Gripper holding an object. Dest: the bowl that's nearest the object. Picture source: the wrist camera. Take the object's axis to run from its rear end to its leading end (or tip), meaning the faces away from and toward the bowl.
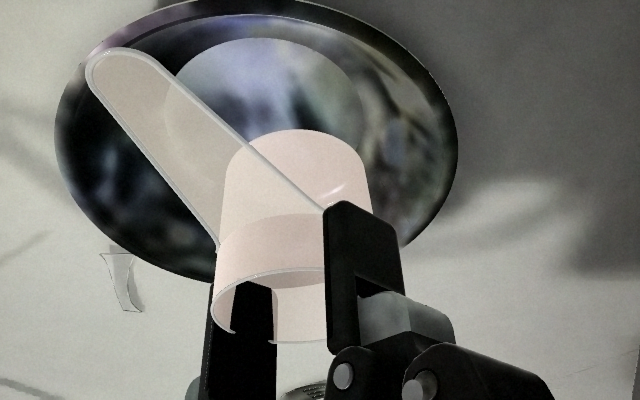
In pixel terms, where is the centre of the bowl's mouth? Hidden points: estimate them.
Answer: [262, 182]

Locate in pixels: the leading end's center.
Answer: [295, 172]

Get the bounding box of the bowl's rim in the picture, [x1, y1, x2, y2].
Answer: [73, 15, 441, 281]

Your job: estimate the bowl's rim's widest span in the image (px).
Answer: 372 px

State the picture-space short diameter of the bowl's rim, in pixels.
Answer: 265 px

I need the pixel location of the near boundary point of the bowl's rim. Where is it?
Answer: [260, 14]

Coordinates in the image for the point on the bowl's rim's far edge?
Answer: [263, 282]

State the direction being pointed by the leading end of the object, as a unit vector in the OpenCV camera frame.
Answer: [-0.06, -0.81, 0.58]

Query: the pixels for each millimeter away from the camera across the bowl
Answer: 2.1

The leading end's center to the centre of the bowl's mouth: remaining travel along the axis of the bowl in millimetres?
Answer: 4.5 mm

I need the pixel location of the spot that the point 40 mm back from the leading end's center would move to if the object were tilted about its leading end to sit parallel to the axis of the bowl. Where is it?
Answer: [296, 276]

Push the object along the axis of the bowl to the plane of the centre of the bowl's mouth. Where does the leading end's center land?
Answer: [295, 162]

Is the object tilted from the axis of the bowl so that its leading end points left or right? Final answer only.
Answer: left

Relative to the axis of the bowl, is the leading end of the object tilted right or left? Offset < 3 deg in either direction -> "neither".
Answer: neither

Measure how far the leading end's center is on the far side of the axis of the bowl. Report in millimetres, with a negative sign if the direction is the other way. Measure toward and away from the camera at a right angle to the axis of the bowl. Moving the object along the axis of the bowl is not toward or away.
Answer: -9.4

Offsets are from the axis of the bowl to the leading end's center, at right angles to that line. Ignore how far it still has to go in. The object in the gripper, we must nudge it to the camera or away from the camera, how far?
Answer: Away from the camera, 9.4 mm.

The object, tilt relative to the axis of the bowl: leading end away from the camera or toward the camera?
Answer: toward

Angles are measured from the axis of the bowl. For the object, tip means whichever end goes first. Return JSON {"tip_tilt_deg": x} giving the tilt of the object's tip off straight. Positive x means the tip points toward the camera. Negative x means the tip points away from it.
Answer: {"tip_tilt_deg": 7}

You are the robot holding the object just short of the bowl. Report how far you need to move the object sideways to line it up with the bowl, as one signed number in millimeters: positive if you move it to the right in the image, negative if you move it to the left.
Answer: -10.9 mm

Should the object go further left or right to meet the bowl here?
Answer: left
